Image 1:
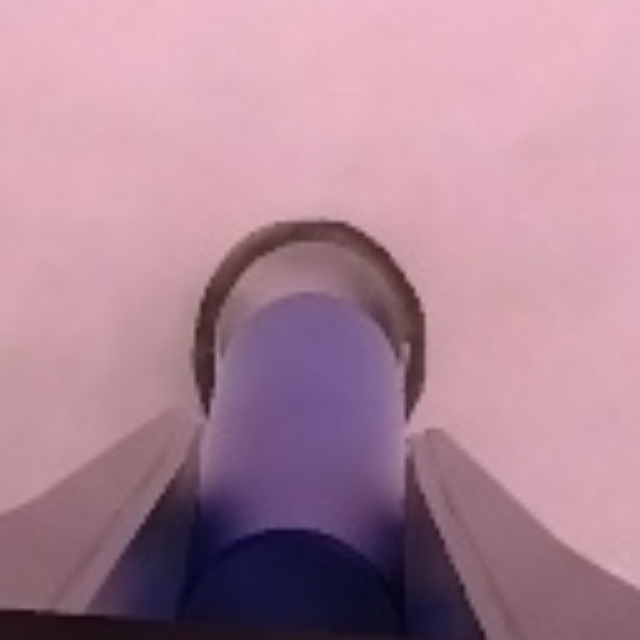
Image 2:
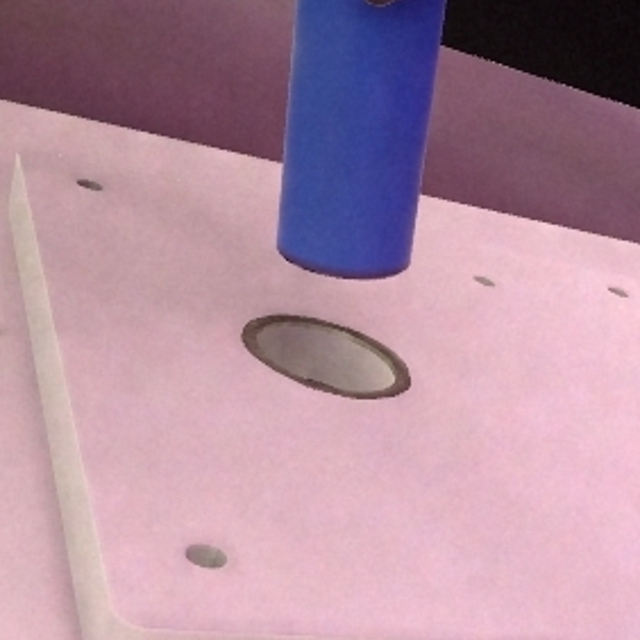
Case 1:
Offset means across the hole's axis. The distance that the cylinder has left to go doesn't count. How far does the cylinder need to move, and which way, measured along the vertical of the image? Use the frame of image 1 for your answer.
1.6 mm toward the top
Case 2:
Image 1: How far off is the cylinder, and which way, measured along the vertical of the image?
1.6 mm toward the bottom
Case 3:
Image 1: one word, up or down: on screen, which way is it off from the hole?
down
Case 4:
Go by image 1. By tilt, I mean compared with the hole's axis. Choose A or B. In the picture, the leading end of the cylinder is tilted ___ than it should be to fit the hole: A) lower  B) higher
B
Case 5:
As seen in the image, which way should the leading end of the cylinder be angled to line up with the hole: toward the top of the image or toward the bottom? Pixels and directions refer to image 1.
bottom
